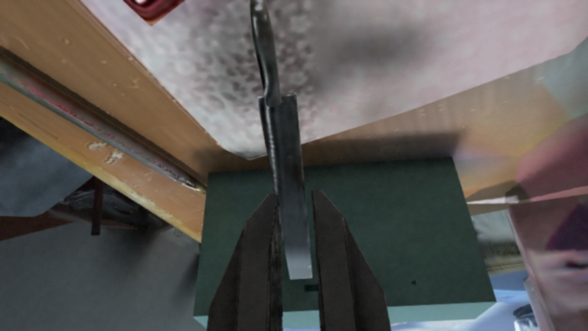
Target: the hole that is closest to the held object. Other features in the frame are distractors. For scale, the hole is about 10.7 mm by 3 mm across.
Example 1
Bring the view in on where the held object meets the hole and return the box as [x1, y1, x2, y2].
[250, 220, 350, 320]
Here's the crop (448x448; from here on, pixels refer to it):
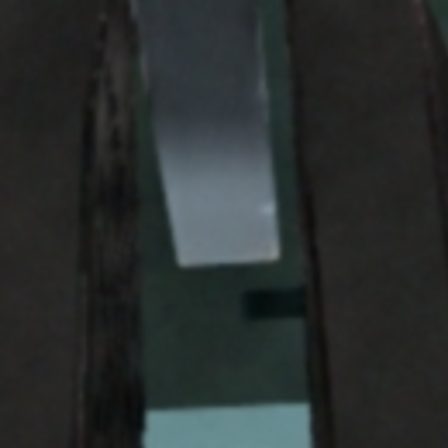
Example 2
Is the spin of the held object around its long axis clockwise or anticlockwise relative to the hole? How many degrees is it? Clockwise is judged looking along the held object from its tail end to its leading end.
0°
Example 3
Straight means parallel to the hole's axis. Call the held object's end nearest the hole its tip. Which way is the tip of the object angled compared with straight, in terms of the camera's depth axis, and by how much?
Toward the camera, 8°
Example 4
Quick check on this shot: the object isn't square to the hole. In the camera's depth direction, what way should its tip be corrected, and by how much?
Away from the camera, 8°
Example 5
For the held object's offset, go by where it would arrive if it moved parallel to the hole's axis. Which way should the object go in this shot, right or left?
It should go right.
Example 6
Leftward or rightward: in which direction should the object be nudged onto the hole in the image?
Rightward
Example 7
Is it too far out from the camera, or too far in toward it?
Too far out from the camera, 2.0 mm.
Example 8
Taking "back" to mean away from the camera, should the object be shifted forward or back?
forward
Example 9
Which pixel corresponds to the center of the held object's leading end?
(229, 255)
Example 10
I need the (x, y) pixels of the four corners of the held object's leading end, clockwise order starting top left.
(177, 249), (279, 243), (281, 262), (178, 268)
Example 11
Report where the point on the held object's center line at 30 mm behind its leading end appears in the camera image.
(205, 87)
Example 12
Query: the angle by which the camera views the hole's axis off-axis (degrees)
17°
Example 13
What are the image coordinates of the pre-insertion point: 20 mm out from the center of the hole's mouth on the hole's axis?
(288, 236)
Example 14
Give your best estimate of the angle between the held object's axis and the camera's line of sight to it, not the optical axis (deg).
27°
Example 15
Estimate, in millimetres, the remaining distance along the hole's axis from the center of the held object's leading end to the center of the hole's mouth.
10.8 mm
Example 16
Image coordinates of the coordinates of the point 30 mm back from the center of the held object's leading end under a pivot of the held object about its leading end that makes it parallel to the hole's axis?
(207, 136)
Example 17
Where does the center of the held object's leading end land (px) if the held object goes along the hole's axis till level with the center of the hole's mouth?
(235, 290)
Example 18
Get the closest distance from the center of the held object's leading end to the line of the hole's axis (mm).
6.0 mm
